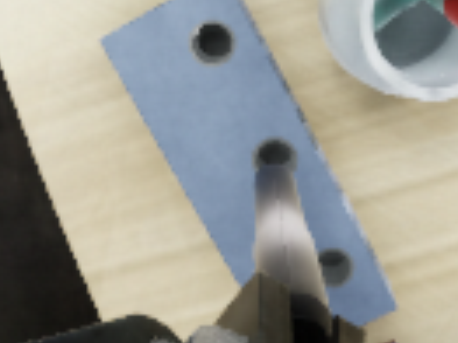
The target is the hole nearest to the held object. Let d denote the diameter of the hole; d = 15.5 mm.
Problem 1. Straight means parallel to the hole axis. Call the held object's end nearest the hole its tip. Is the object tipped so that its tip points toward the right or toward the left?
Its tip points toward the left.
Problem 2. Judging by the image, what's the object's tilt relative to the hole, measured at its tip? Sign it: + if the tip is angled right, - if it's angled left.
-3°
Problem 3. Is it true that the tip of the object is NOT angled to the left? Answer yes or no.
no
